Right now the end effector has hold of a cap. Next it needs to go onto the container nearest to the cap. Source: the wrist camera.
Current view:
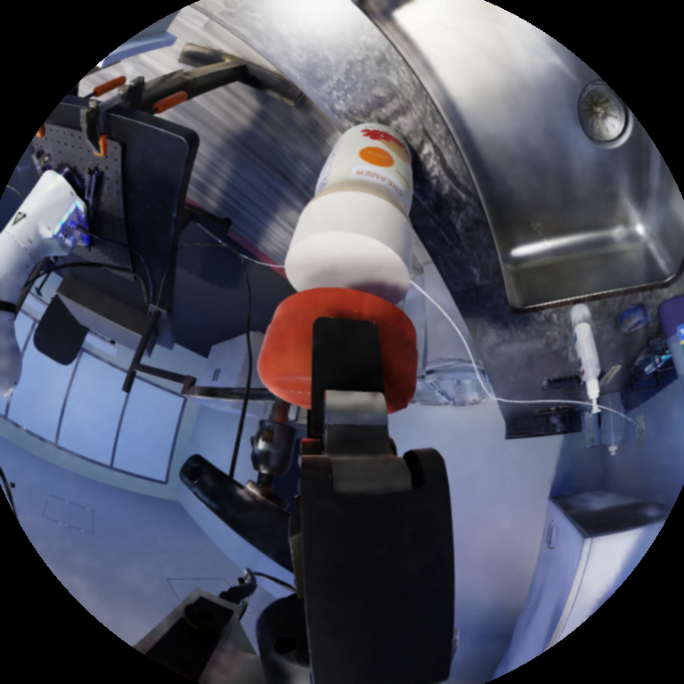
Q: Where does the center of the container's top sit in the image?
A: (345, 280)
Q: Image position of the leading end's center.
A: (344, 334)
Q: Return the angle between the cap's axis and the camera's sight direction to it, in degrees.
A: 60
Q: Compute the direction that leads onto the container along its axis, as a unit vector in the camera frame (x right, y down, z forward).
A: [0.16, -0.89, 0.42]
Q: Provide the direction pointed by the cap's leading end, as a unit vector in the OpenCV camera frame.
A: [0.15, -0.86, 0.48]
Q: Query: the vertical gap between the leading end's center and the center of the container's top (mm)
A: 25.4
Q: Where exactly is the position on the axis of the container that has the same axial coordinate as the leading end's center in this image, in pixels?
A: (337, 322)
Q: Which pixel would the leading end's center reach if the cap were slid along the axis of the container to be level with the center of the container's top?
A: (351, 294)
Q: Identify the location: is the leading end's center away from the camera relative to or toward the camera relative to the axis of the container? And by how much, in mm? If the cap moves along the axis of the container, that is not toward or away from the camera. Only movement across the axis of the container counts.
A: 11.2 mm away
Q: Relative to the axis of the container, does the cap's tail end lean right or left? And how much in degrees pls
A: 0°
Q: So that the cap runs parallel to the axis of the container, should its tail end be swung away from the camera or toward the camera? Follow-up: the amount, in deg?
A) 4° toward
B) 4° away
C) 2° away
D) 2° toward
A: B
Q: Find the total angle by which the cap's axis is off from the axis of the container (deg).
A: 4
